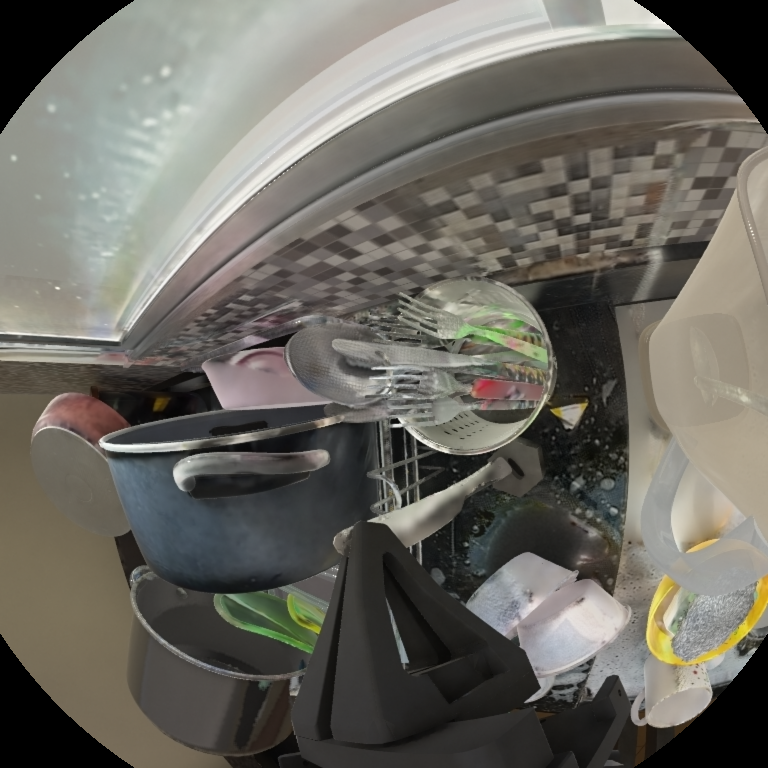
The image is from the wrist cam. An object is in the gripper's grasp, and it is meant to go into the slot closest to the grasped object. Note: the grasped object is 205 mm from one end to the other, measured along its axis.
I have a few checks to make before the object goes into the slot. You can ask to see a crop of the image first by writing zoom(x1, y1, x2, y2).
zoom(460, 410, 560, 510)
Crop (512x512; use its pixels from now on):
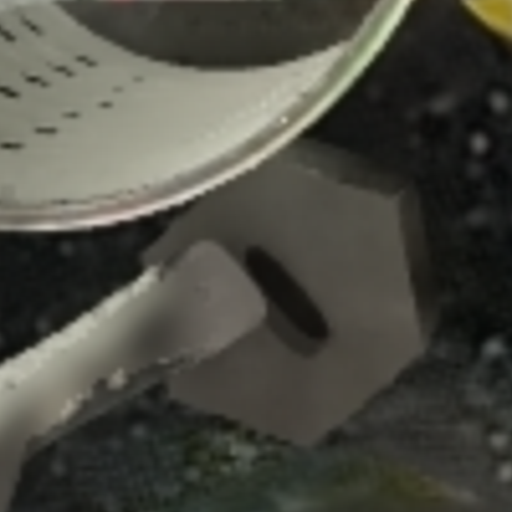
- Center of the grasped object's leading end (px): (240, 274)
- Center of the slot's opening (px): (280, 302)
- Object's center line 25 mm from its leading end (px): (200, 301)
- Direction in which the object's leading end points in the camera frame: [0.60, 0.06, 0.80]
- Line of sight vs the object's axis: 18 deg
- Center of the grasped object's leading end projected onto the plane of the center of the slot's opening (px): (252, 262)
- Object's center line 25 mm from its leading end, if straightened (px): (208, 308)
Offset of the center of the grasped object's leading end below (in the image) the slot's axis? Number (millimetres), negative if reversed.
-7.2
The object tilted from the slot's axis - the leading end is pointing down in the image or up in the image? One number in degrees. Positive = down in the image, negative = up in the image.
2
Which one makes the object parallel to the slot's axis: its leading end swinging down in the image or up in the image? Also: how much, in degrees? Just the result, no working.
2 deg up
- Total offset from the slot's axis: 9.2 mm
